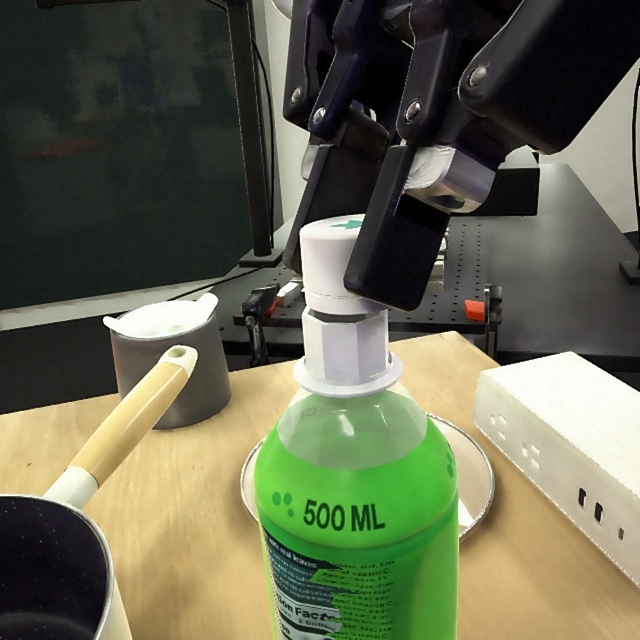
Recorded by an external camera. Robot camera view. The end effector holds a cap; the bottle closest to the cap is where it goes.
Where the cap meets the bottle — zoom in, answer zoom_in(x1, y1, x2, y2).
zoom_in(240, 130, 450, 340)
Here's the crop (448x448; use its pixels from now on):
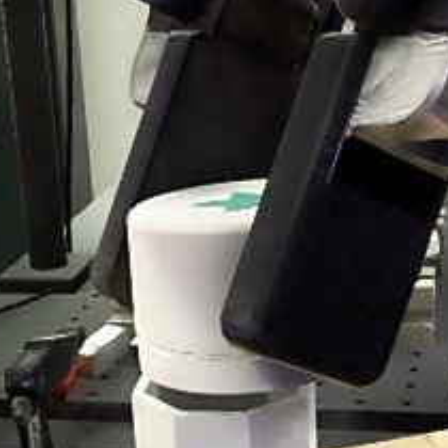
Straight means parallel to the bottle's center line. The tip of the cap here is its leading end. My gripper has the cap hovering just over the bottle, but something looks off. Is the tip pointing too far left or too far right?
Too far right.
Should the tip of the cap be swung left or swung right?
It should be swung left.
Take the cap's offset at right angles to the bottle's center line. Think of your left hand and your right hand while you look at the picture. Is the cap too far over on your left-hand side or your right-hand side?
It's too far over on the right-hand side.
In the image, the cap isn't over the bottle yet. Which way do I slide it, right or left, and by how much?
Left, 4.1 mm
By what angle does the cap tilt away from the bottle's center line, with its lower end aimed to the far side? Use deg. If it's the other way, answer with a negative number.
-3
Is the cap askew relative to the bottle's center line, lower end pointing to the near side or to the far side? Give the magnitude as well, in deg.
Near side, 3°
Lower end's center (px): (253, 356)
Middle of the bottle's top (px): (223, 381)
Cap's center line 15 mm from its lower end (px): (244, 245)
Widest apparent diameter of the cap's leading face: 227 px
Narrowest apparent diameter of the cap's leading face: 70 px
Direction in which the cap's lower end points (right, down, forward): [0.10, 0.94, 0.34]
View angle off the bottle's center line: 68°
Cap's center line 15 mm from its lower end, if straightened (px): (248, 246)
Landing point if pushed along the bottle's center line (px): (254, 380)
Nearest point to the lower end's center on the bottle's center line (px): (222, 357)
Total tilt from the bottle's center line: 3°
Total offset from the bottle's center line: 4.1 mm
